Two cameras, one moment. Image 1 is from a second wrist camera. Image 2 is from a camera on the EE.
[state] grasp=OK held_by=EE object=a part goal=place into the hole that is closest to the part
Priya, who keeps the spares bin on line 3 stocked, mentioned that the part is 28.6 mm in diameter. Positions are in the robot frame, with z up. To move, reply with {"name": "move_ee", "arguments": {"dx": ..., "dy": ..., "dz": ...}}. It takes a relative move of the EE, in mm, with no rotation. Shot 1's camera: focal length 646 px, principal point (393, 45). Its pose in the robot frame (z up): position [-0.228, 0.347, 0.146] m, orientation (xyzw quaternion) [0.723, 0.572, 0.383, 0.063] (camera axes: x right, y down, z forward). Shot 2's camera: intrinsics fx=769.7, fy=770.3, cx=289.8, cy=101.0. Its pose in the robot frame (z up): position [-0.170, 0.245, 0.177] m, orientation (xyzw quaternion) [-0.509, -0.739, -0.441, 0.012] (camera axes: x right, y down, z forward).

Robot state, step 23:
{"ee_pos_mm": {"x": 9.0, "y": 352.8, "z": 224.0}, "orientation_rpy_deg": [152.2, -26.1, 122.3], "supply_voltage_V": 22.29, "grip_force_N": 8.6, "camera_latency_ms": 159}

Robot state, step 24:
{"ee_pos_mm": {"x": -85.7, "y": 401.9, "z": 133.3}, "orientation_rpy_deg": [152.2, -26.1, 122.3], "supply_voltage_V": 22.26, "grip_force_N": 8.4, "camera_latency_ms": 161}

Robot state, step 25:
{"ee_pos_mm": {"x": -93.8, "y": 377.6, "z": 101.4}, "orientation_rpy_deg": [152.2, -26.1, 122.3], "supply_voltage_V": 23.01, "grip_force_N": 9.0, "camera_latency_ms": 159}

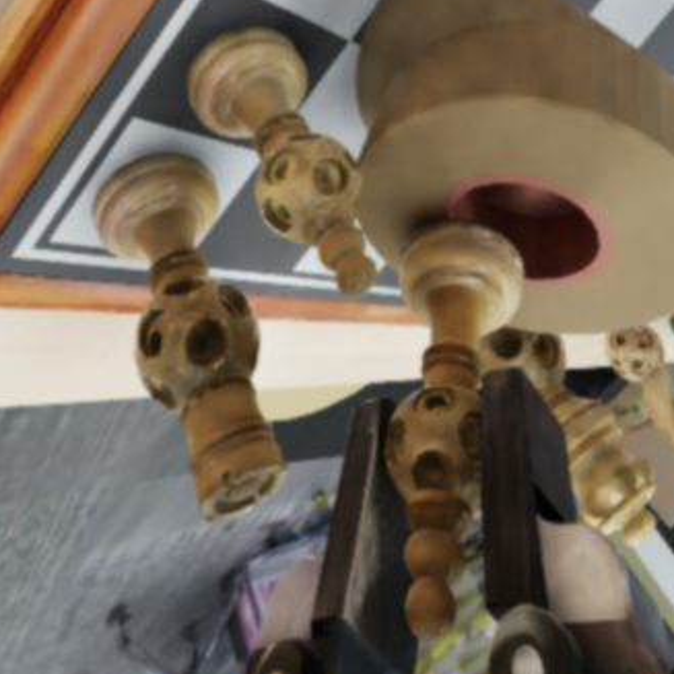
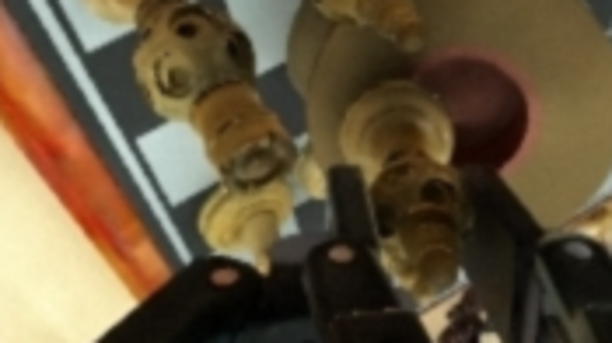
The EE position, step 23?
{"x": 9.0, "y": 352.8, "z": 224.0}
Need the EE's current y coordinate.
377.6 mm
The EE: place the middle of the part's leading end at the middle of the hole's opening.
{"name": "move_ee", "arguments": {"dx": -10.4, "dy": 11.6, "dz": 6.4}}
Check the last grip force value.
9.0 N
